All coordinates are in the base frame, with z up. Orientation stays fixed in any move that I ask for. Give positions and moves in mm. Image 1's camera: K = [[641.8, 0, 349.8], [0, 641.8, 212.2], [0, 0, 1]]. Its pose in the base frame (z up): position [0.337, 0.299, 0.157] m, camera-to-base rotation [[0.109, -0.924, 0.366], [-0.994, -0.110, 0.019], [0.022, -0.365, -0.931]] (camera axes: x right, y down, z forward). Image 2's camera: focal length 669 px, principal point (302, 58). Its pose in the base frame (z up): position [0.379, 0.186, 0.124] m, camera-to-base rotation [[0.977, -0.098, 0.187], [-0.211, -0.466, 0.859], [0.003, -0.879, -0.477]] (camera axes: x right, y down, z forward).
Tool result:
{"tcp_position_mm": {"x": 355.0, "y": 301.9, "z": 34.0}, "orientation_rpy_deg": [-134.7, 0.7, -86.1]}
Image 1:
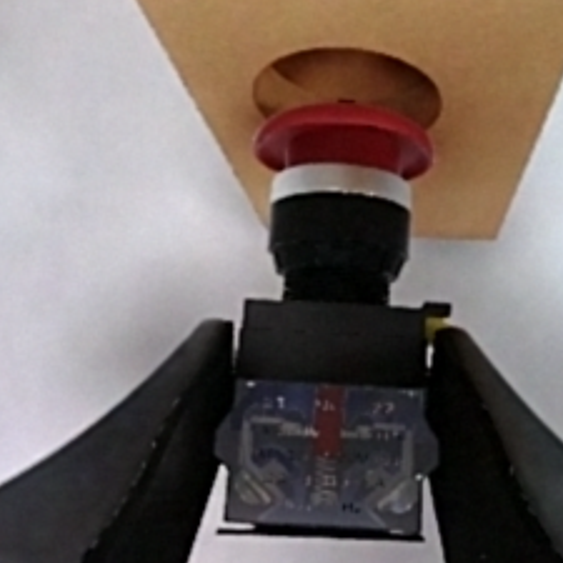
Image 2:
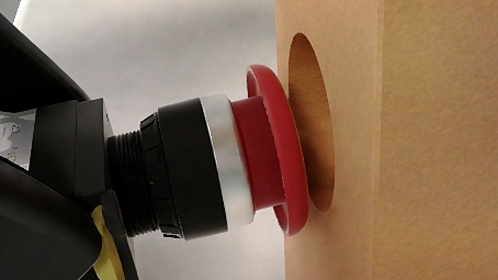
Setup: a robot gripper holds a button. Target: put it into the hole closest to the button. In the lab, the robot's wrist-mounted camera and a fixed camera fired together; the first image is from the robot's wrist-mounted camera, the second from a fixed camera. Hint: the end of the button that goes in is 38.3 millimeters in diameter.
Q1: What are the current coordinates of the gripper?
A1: {"x": 355.0, "y": 301.9, "z": 34.0}

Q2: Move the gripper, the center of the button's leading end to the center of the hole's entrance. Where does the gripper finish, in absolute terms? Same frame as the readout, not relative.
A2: {"x": 358.9, "y": 302.1, "z": 39.2}

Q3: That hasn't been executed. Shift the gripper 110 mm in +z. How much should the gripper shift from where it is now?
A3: {"x": 0.0, "y": 0.0, "z": 110.0}
